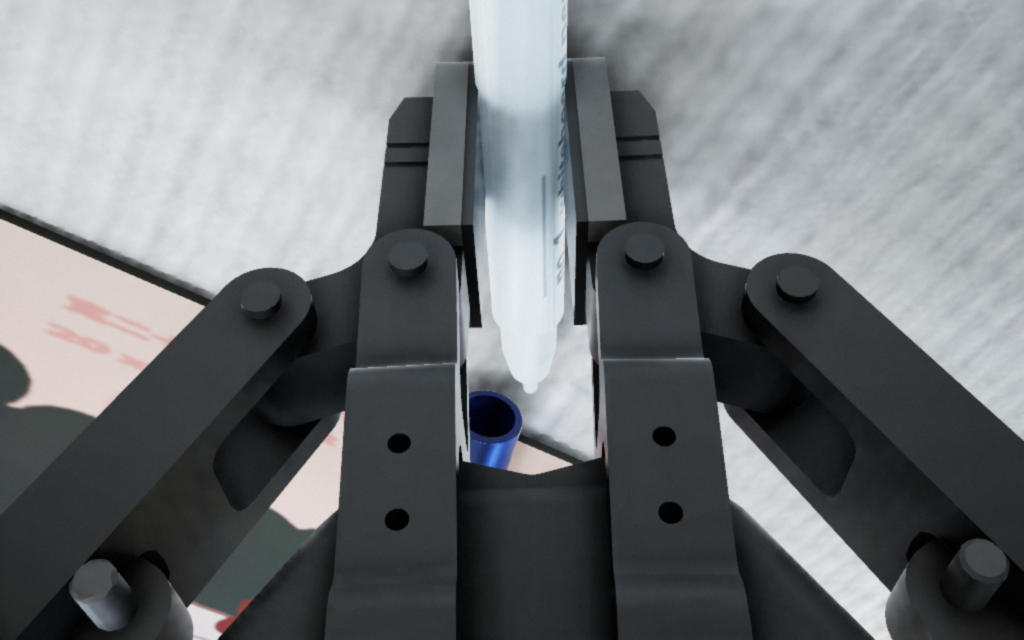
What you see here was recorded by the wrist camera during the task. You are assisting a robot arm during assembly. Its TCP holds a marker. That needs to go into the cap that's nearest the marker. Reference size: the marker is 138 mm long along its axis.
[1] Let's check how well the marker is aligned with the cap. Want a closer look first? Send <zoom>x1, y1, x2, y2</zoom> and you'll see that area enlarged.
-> <zoom>420, 250, 620, 450</zoom>
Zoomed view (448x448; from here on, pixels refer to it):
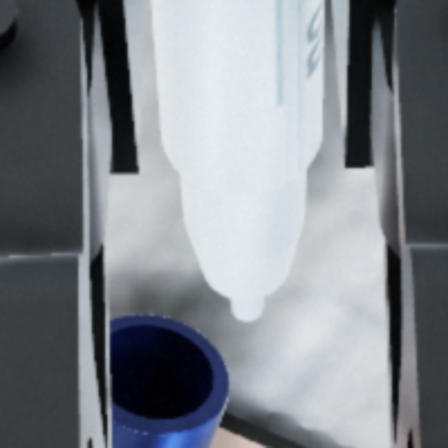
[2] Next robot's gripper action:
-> Swing the marker's rear end 11 degrees right and 11 degrees away from the camera, pivoting on its leading end. Move the marker 7 mm left and 6 mm toward the camera. Then guide it straight in.
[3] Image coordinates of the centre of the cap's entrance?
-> (153, 371)
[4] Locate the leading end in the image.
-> (247, 308)
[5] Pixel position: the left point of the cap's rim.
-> (93, 353)
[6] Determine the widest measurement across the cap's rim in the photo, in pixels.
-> 123 px
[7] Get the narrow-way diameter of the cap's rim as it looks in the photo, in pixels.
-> 91 px
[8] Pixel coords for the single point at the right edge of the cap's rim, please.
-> (212, 389)
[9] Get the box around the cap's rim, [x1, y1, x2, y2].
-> [93, 324, 213, 419]
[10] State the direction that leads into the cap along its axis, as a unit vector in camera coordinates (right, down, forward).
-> [-0.20, 0.71, 0.68]
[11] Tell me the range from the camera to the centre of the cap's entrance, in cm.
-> 22.4 cm
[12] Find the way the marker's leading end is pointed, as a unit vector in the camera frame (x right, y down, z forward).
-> [0.03, 0.62, 0.79]
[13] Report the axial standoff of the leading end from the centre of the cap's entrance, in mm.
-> 6 mm
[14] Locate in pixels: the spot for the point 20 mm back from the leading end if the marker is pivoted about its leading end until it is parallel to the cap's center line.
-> (294, 157)
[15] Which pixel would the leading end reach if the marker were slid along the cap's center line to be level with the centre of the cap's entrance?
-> (234, 350)
